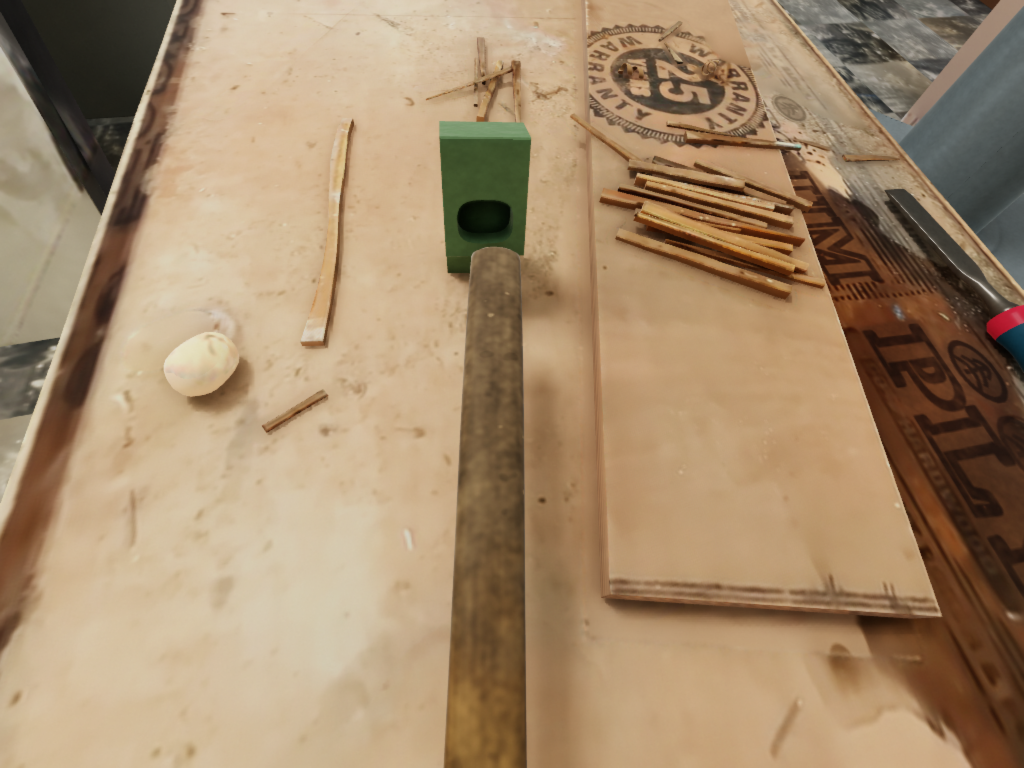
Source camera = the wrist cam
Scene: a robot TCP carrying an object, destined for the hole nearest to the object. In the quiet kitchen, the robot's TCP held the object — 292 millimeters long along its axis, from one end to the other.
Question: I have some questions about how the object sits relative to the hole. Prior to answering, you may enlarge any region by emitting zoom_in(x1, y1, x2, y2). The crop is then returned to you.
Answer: zoom_in(380, 150, 670, 440)
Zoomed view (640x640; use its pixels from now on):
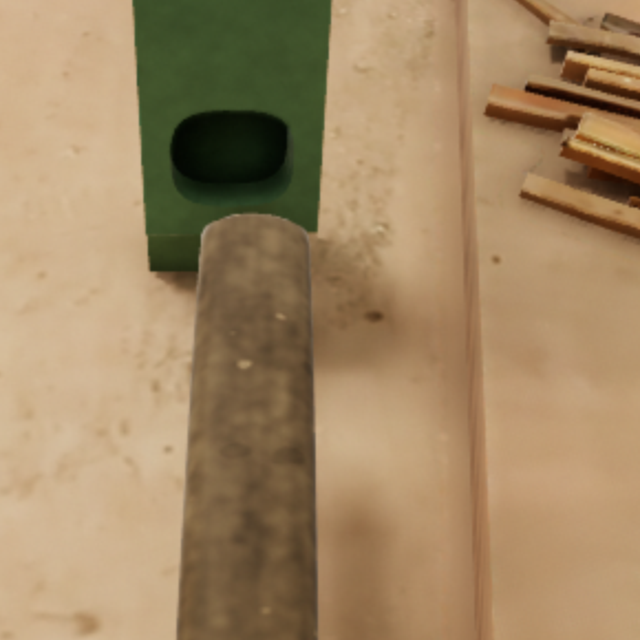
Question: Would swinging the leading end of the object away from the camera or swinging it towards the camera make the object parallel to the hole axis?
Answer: Away
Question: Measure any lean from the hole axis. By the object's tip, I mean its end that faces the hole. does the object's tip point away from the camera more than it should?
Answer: no
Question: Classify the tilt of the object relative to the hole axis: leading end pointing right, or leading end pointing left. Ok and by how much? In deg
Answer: Right, 9°
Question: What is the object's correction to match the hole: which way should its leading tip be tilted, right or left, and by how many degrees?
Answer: Left, 9 degrees
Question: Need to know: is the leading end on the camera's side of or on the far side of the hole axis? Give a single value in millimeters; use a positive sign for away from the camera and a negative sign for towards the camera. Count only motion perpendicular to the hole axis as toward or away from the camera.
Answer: 4
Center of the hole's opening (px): [232, 159]
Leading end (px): [255, 237]
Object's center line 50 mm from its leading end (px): [252, 421]
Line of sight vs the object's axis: 45°
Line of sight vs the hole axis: 23°
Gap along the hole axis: 34 mm
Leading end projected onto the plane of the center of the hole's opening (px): [243, 173]
